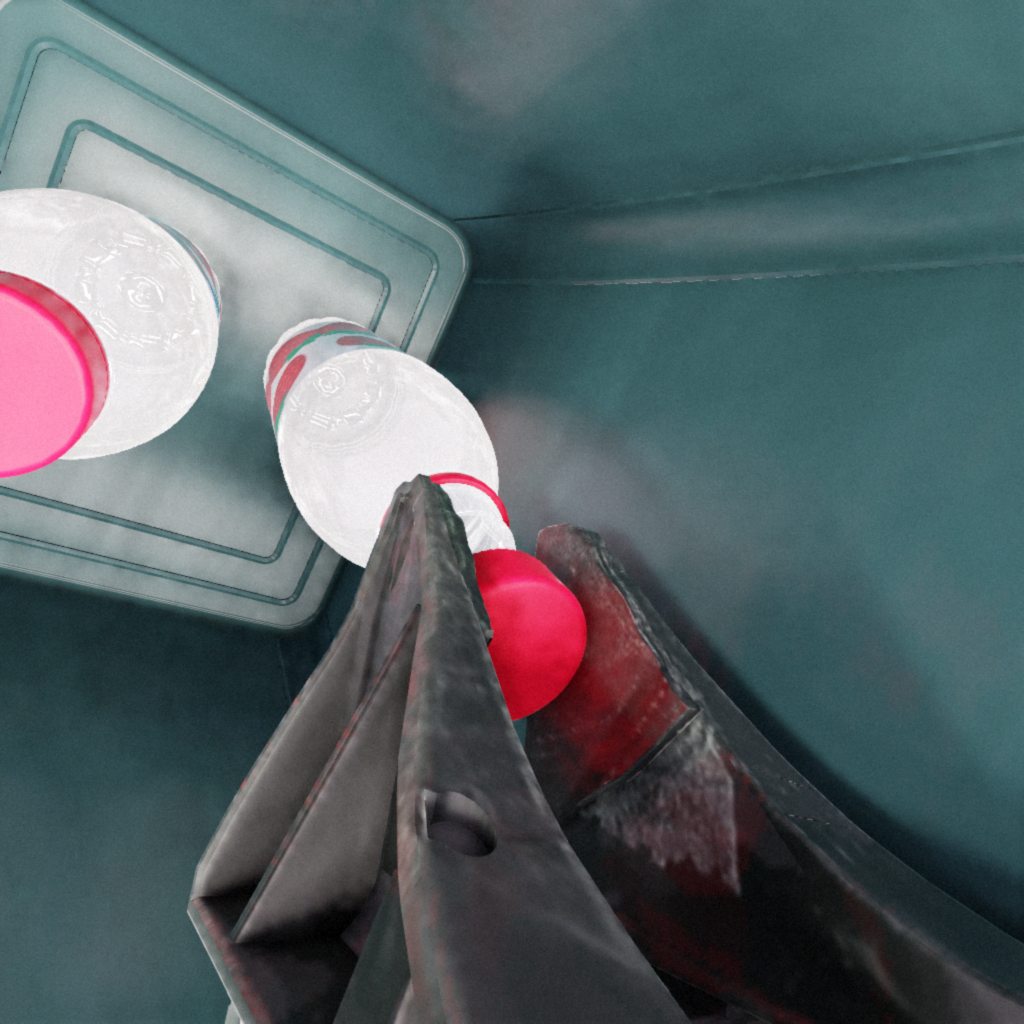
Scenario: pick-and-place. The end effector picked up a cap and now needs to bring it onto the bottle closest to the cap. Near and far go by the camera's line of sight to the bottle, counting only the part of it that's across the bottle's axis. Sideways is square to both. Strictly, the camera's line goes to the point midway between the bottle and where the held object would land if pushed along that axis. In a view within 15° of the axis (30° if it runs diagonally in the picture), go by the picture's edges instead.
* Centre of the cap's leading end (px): (489, 620)
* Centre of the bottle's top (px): (464, 562)
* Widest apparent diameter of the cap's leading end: 158 px
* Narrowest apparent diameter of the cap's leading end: 128 px
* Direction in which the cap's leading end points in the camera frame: [-0.38, -0.33, 0.86]
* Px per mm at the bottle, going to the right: 4.6
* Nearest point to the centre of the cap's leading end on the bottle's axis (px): (488, 594)
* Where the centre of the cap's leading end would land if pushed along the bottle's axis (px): (465, 586)
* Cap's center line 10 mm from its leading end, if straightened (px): (507, 646)
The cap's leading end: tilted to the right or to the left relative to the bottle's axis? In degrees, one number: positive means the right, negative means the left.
-1
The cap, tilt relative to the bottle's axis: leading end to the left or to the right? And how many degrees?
Left, 1 degree
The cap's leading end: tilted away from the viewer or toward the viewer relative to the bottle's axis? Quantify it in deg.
Away, 1 degree
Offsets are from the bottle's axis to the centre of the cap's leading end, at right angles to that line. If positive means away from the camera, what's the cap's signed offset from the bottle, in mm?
+5.4 mm
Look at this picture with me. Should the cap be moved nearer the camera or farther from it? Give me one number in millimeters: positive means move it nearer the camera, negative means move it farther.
+5.4 mm
